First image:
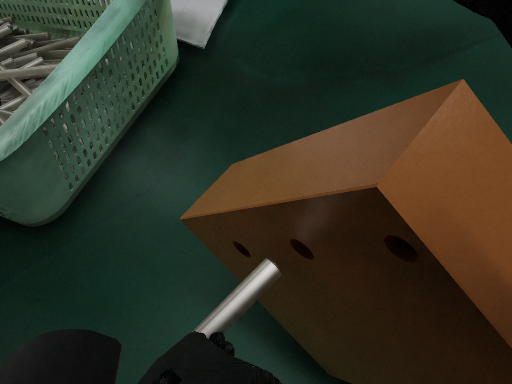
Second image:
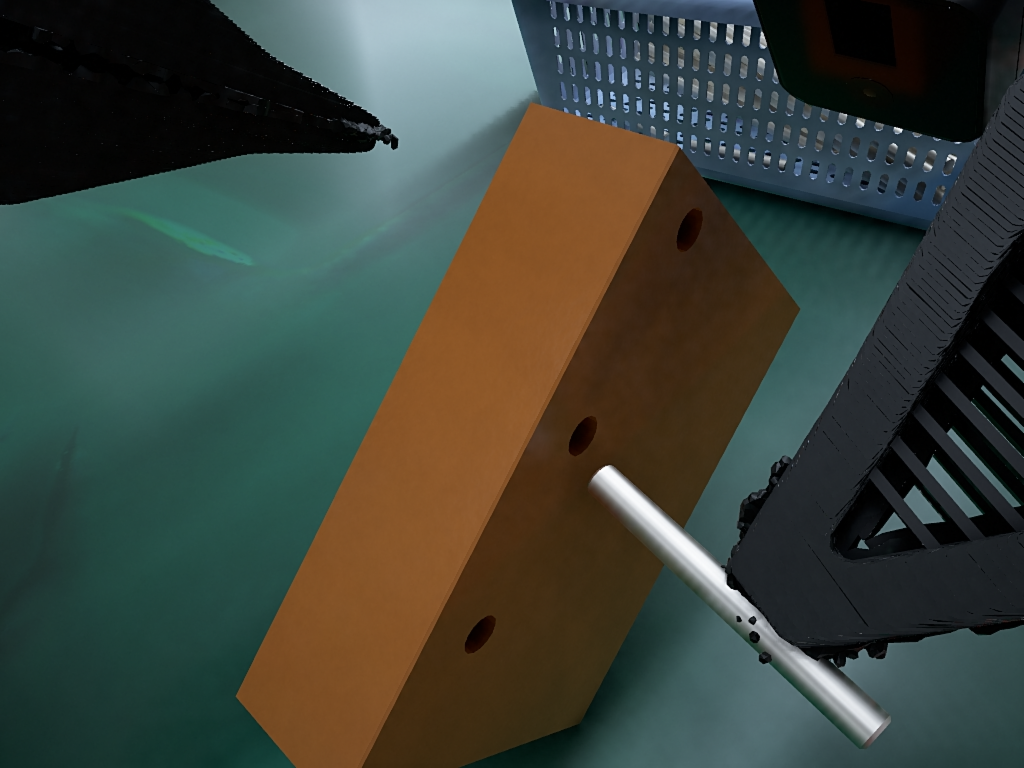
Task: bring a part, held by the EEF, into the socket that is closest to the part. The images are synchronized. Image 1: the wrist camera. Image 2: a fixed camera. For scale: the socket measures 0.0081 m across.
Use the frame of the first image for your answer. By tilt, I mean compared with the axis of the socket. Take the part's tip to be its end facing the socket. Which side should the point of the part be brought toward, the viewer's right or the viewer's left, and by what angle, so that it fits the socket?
The viewer's left, 5°
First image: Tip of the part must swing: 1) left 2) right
1
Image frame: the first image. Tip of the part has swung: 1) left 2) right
2
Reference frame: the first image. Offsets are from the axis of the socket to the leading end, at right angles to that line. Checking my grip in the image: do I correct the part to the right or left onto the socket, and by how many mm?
Right, 2.7 mm
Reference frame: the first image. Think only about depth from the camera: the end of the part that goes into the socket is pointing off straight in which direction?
Toward the camera
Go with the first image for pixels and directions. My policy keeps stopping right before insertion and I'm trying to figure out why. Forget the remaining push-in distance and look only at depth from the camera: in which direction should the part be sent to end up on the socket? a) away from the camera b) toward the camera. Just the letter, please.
b
